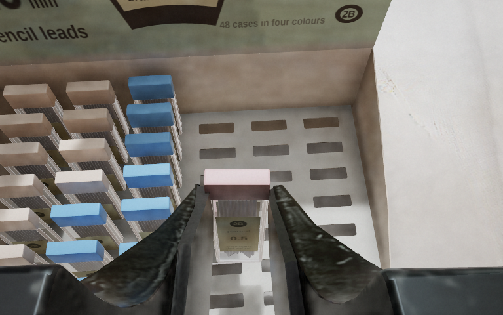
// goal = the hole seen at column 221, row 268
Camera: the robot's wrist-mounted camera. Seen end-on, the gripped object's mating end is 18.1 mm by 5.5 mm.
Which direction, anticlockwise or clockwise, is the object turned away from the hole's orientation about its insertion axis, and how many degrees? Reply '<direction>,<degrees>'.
clockwise,3
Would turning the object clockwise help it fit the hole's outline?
No.
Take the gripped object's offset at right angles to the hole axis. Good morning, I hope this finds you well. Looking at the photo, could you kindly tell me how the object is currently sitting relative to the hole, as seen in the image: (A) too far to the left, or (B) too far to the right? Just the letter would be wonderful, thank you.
B
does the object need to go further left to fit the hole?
yes
